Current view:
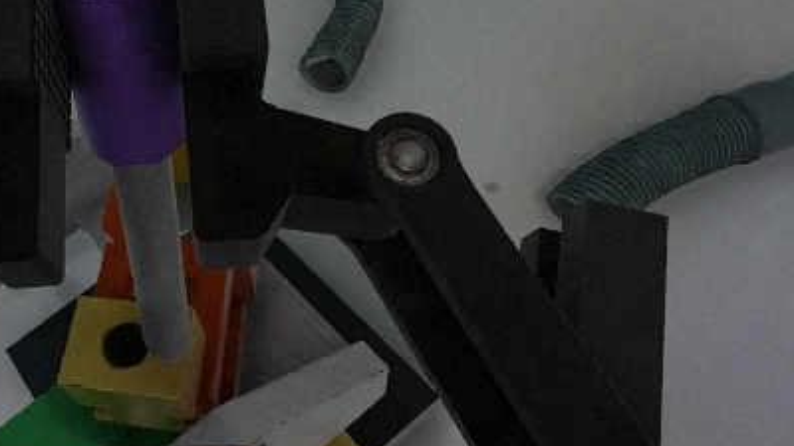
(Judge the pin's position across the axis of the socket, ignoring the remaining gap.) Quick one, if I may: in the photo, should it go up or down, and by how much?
Up, 4 mm
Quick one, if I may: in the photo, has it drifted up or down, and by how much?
Down, 4 mm
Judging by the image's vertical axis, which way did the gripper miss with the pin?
Down
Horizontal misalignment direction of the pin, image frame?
right
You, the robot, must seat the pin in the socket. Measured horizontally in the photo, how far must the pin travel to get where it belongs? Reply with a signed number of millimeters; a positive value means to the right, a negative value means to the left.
-10 mm
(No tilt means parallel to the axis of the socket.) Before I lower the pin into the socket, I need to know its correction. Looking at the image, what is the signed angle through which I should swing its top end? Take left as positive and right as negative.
6.8°
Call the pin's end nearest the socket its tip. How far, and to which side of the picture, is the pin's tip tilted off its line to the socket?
6.8° to the left
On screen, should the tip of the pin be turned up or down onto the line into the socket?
up
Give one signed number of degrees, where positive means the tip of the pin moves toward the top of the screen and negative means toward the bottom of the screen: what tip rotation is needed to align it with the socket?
10.8
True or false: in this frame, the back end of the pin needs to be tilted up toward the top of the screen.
False
